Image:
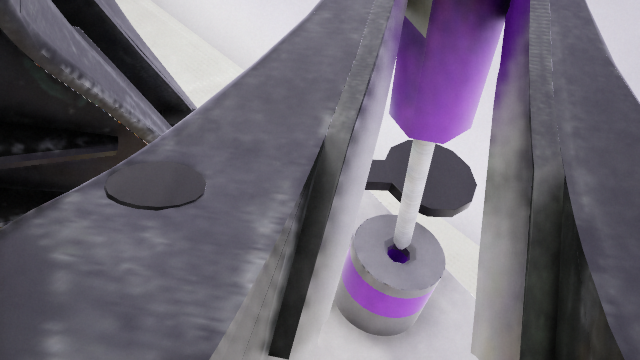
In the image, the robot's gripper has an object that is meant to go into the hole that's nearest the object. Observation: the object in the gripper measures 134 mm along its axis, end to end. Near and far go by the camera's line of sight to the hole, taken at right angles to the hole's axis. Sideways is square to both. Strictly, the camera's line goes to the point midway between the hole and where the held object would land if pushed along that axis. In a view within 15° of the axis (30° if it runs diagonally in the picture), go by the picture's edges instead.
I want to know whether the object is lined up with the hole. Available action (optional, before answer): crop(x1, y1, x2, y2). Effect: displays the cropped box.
crop(360, 150, 480, 270)
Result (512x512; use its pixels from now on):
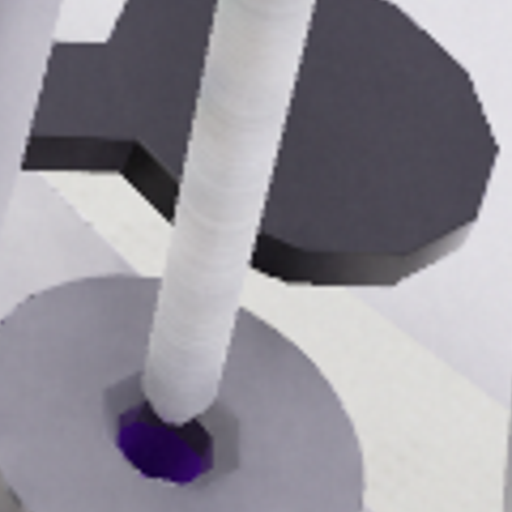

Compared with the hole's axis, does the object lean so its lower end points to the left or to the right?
right

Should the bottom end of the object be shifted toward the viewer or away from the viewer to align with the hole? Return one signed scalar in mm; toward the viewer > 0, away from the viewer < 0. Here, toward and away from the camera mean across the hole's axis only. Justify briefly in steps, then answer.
Lower end at [174, 407], hole at [171, 429]
Gap along the axis ≈ 2.3 mm
Pushed straight in, it lands at [164, 428]
Its miss has a component of 2.5 px toward the viewer
Scale that way ≈ 10.72 px/mm
Offset = 2.5 / 10.72 = 0.2 mm
So: -0.2

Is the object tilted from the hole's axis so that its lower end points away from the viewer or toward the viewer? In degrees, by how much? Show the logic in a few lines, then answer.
If it were straight, the object would be seen about 43° from end-on
It's seen about 24° from end-on
Its upper end leans 43 - 24 = 19° toward the viewer, so its lower end points away from the viewer
So: away, 19°

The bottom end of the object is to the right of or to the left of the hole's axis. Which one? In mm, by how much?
left, 0.5 mm

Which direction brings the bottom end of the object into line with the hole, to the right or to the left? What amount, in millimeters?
right, 0.5 mm
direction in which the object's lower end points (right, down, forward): [0.00, 0.48, 0.88]
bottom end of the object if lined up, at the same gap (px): [182, 408]
